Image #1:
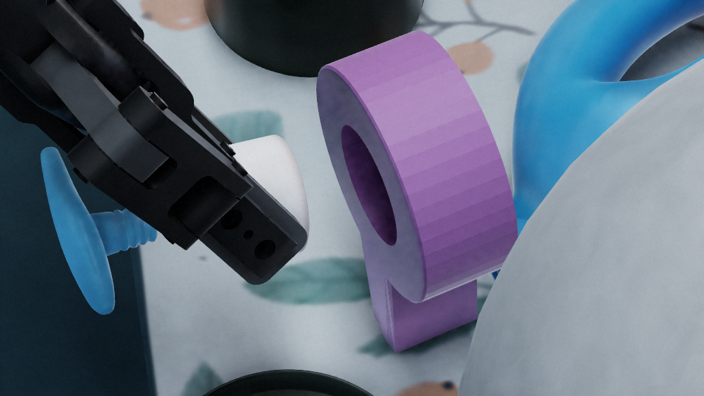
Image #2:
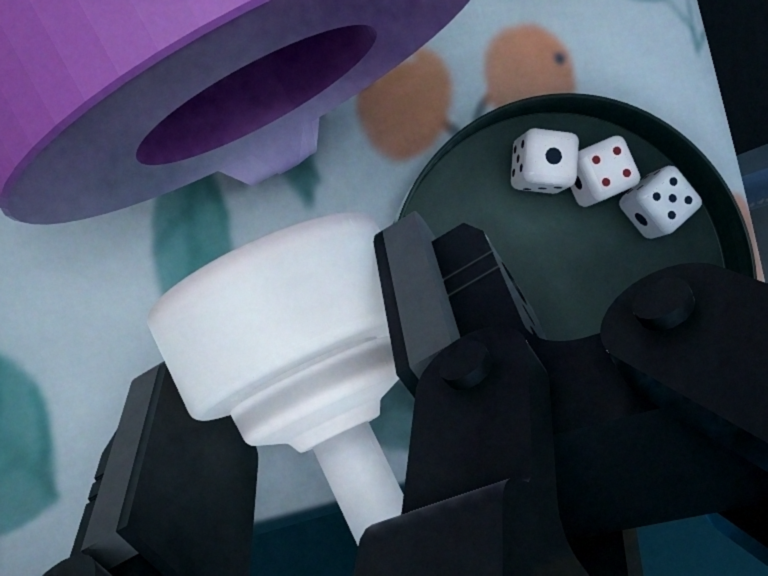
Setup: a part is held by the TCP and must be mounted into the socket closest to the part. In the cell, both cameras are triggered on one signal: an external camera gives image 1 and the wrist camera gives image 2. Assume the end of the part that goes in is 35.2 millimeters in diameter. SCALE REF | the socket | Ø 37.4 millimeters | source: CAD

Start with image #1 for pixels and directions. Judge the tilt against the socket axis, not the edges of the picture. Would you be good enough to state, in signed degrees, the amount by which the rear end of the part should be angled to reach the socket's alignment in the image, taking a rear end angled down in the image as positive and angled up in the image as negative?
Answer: +9°

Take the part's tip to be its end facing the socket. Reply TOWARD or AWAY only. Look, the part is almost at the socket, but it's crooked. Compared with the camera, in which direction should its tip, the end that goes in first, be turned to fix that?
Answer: TOWARD

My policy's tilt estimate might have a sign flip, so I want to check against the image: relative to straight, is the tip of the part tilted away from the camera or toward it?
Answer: The tip is tilted away from the camera.

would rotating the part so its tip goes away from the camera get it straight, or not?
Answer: no

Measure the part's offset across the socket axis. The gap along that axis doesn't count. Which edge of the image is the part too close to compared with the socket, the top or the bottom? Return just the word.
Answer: top

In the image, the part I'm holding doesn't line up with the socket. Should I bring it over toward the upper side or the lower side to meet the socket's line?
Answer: lower

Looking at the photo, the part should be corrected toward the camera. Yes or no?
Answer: Yes

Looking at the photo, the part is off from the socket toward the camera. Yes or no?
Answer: No
